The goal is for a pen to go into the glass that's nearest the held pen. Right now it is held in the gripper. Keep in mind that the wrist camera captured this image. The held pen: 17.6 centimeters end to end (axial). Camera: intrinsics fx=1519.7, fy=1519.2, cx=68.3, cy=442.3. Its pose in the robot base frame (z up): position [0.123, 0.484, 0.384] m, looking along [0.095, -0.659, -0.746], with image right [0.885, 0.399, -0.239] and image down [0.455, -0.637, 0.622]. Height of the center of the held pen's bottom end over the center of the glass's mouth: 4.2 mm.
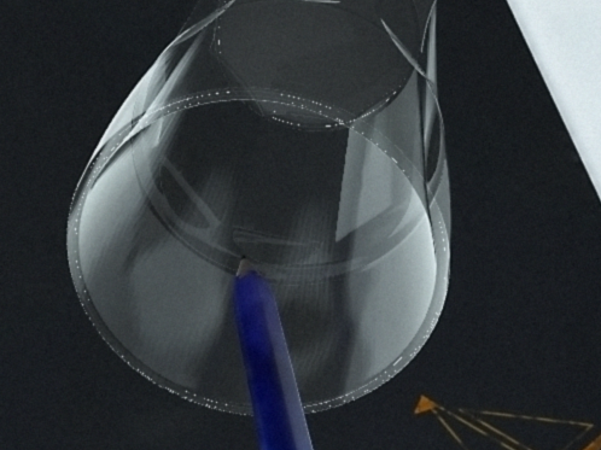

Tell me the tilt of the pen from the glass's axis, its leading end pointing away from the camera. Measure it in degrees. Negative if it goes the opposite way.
12
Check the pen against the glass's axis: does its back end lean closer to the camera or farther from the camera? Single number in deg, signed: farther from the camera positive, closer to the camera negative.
-12
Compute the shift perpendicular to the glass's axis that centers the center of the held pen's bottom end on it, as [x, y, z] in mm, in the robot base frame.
[3.4, -3.8, 0.0]
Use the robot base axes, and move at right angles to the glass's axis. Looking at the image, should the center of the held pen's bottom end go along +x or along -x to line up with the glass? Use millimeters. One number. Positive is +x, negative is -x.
3.4
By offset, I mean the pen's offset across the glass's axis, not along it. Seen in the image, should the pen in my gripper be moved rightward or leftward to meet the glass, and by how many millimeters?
Rightward, 2.2 mm
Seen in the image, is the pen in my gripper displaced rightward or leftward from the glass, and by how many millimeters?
Leftward, 2.2 mm
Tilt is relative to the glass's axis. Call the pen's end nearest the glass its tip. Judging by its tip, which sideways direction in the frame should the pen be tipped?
Right
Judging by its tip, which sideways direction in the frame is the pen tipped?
Left
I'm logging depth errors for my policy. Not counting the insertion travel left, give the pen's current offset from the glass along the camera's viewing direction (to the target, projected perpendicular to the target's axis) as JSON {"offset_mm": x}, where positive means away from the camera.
{"offset_mm": -4.6}
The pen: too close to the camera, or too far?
Too close
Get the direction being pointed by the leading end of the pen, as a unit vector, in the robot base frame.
[-0.13, -0.25, -0.96]
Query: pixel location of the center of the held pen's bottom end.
(243, 256)
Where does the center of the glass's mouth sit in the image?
(251, 266)
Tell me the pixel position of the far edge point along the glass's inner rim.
(212, 402)
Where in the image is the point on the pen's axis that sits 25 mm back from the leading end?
(254, 308)
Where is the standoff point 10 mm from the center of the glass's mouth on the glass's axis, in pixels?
(244, 293)
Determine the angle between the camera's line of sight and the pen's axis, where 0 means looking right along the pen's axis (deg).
23
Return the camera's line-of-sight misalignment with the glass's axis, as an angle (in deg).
33
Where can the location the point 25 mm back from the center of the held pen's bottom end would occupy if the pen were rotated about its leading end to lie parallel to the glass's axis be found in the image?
(222, 327)
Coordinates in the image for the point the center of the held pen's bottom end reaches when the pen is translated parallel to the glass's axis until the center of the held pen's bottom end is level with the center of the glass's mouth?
(246, 245)
